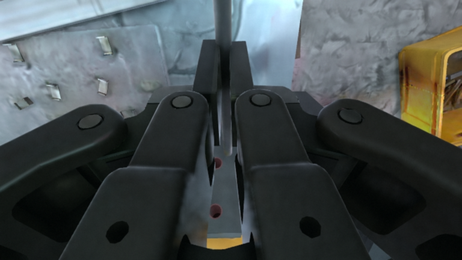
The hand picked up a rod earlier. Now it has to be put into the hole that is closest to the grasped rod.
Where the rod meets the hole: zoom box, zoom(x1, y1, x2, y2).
zoom(180, 100, 280, 200)
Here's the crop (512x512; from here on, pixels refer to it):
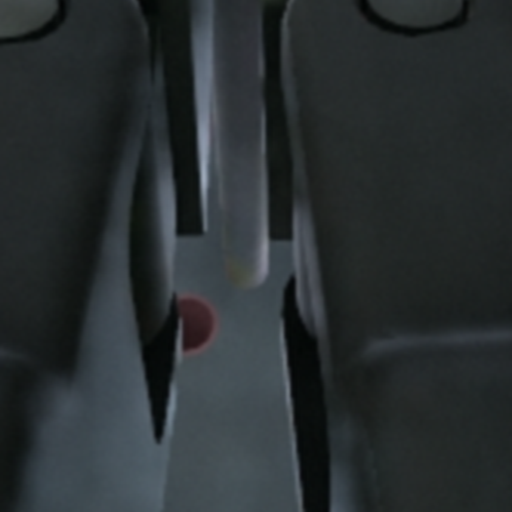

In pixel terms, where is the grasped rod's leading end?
(246, 271)

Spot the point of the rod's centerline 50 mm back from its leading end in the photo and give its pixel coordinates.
(238, 48)

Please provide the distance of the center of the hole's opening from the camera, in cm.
16.2 cm

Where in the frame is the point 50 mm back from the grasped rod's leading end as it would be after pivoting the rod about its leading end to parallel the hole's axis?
(235, 53)

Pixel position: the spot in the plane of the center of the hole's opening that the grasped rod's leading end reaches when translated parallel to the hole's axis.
(248, 304)

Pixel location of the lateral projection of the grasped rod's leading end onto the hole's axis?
(181, 291)

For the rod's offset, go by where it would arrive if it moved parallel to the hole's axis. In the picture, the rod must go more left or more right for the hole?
More left

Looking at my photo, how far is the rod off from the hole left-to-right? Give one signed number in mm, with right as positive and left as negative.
+10 mm

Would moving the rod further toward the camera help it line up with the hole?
Yes

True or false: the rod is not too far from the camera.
False

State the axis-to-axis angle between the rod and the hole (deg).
1°
